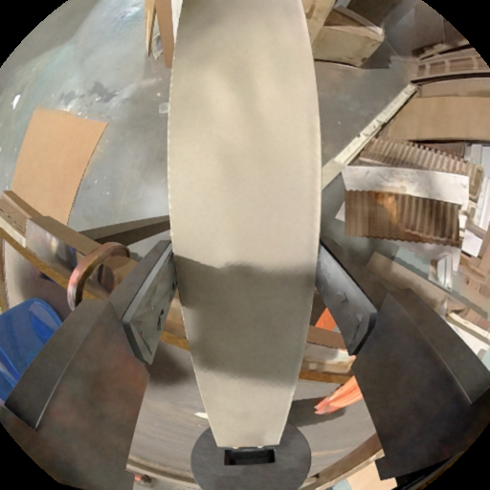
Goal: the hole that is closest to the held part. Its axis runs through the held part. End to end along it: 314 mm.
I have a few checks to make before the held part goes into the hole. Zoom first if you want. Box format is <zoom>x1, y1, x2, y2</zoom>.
<zoom>150, 230, 410, 490</zoom>
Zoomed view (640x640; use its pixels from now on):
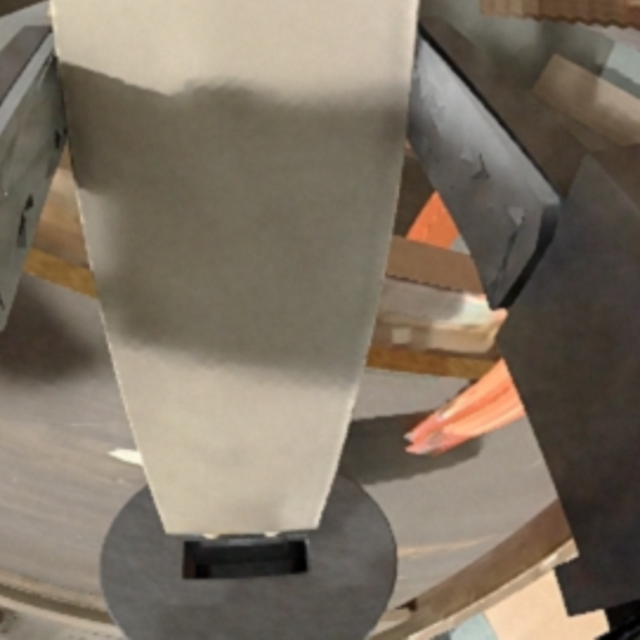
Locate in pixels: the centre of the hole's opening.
[245, 558]
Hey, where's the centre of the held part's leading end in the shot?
[241, 528]
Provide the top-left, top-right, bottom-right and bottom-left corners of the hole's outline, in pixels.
[183, 541], [306, 533], [312, 571], [182, 579]
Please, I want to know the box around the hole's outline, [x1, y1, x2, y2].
[182, 533, 312, 579]
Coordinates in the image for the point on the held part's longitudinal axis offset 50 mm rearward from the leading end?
[240, 470]
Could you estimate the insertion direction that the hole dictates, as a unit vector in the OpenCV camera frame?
[0.09, 0.98, 0.19]
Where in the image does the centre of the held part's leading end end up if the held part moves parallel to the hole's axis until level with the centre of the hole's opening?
[251, 568]
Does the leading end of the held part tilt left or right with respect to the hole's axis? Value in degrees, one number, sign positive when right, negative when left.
-4
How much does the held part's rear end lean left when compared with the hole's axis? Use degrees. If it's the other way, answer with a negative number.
-4
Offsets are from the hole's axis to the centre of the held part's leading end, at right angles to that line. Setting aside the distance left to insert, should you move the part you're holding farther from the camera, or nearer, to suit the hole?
Farther
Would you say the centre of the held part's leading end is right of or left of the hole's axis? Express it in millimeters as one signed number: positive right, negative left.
1.1
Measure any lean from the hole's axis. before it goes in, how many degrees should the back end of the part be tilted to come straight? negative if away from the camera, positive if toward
-5°
